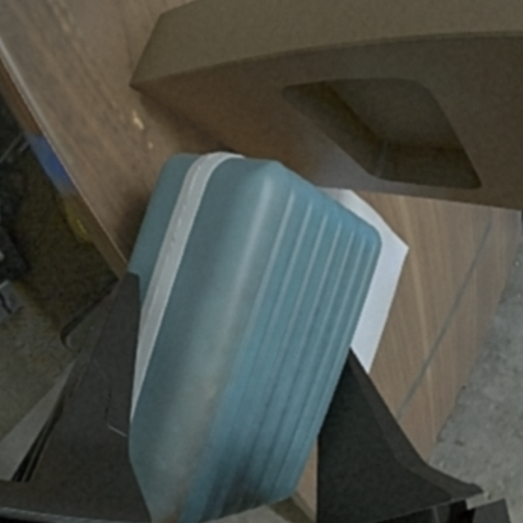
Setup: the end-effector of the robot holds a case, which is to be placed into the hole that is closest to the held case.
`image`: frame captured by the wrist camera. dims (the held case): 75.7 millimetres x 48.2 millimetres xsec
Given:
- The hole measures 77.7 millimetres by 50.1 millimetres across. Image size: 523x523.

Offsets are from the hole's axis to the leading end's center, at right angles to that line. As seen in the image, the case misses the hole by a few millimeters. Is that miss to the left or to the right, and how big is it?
To the left, 30.2 mm

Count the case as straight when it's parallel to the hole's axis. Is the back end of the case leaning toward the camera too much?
No
